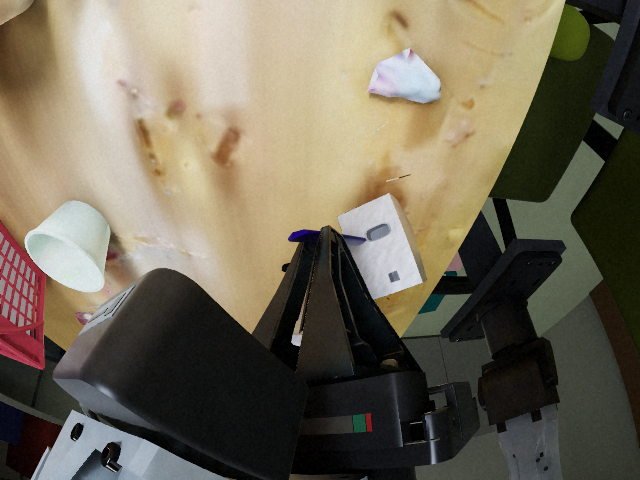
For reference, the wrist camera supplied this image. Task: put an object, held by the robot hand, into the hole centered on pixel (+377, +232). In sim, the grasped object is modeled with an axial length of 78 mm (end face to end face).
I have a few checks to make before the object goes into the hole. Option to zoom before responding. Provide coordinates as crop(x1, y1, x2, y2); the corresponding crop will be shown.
crop(320, 180, 420, 280)
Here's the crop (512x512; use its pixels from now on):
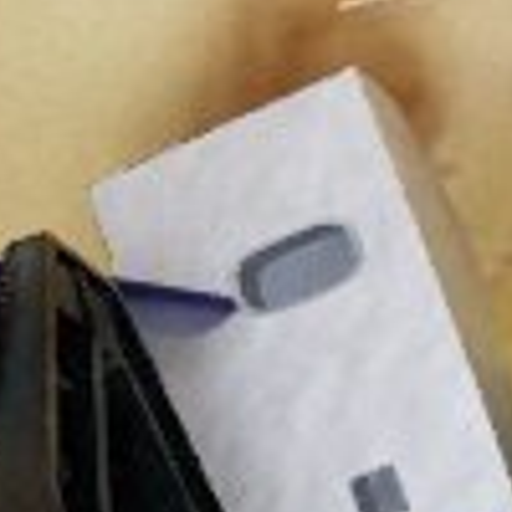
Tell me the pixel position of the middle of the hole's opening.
[296, 267]
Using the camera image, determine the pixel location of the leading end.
[210, 319]
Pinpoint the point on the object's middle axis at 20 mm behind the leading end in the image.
[147, 311]
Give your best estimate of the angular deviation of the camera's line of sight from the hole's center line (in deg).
16°
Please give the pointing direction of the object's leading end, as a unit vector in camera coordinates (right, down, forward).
[0.49, 0.05, 0.87]
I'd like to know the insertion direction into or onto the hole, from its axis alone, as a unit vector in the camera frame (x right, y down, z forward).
[0.44, 0.06, 0.90]
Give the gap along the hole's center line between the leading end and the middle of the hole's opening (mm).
6.1 mm
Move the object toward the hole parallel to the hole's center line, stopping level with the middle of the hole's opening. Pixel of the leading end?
[224, 321]
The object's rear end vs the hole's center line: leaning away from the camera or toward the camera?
away
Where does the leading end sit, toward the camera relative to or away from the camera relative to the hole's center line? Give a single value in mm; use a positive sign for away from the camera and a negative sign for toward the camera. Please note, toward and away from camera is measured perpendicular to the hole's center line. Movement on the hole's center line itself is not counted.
+7.9
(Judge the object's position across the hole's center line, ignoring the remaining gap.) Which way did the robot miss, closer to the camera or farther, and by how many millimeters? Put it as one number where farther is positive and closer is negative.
+7.9 mm
